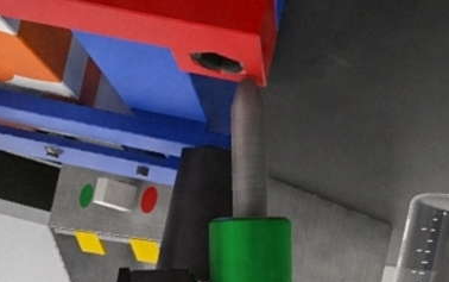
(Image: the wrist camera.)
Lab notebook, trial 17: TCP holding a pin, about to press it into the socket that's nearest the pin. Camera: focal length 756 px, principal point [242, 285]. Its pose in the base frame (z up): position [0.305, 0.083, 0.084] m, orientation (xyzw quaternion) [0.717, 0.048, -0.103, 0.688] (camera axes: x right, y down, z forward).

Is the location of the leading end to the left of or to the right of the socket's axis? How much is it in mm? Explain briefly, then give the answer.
Leading end at [247, 79], socket at [217, 63]
Gap along the axis ≈ 0.7 mm
Pushed straight in, it lands at [248, 75]
Its miss has a component of 33.1 px to the right
Scale that way ≈ 5.86 px/mm
Offset = 33.1 / 5.86 = 5.6 mm
Final answer: 5.6 mm right
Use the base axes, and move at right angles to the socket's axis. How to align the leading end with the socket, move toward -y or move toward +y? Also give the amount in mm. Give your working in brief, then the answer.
Move to the right ≈ -5.6 mm, along [0.99, -0.15, 0.00]
Move further from the camera ≈ -2.5 mm, along [-0.15, -0.99, 0.00]
y: -5.6 × -0.15 + -2.5 × -0.99 = 3.3 mm
Final answer: 3.3 mm +y
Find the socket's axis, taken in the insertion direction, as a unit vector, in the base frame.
[0.00, 0.00, -1.00]
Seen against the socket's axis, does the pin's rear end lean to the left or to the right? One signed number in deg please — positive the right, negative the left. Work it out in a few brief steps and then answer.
Leading end at [247, 79]
30 mm back along its center line: [251, 253]
If it were straight, that would be at [210, 249]
The difference has a component of 41.1 px to the right
At about 5.77 px/mm, that's 41.1 / 5.77 = 7.1 mm
Its rear end leans asin(7.1 / 30) = 14° that way, so its leading end points to the left
Final answer: 14
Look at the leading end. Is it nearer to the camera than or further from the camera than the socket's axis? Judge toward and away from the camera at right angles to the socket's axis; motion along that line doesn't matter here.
further
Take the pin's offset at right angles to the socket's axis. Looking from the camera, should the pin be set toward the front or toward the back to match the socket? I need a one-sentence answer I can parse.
It should be set toward the front.
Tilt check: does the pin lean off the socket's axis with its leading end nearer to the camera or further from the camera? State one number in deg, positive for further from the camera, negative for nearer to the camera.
-2
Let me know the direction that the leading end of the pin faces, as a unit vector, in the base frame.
[-0.23, 0.08, -0.97]
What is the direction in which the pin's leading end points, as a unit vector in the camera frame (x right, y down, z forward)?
[-0.02, -1.00, -0.03]
